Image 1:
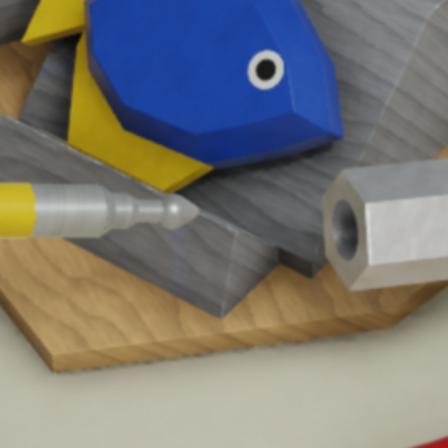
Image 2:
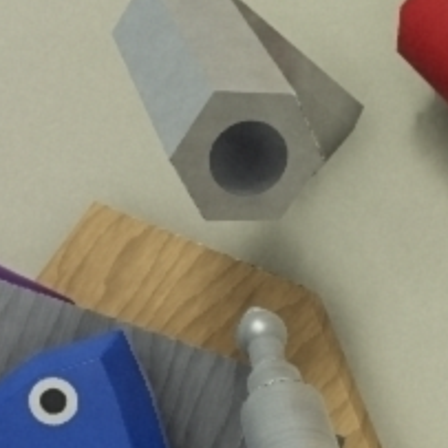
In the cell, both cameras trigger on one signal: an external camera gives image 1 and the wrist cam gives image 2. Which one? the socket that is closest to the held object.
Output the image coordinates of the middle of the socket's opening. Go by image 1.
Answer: [345, 230]
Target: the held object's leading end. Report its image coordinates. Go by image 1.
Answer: [197, 211]
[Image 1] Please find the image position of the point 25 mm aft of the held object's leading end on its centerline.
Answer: [57, 210]
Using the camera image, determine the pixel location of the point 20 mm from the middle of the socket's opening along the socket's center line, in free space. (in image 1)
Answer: [236, 242]
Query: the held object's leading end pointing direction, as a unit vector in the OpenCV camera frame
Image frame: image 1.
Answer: [0.94, -0.01, 0.35]
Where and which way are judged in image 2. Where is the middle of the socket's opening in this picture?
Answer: [249, 159]
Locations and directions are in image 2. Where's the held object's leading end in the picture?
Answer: [254, 312]
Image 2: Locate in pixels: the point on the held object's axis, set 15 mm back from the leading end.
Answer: [278, 395]
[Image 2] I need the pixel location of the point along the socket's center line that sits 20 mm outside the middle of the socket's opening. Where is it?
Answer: [294, 239]
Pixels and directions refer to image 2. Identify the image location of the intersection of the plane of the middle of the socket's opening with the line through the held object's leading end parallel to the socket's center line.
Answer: [206, 210]
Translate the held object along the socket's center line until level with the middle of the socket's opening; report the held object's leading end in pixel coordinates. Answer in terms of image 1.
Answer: [325, 197]
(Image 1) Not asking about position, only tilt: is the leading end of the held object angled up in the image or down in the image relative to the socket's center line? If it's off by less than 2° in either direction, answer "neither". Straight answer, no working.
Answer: down
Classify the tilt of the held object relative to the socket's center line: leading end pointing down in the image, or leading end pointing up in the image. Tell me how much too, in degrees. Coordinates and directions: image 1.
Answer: down, 5.8°
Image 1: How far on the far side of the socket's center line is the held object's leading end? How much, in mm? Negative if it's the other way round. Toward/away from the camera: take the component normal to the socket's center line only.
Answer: 6.7
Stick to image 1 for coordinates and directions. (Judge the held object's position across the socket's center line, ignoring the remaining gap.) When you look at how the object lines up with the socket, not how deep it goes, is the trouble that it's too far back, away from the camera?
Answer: Yes
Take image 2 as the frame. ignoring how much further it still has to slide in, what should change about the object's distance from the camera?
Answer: make it closer
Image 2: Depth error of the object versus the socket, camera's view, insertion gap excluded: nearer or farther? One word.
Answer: farther
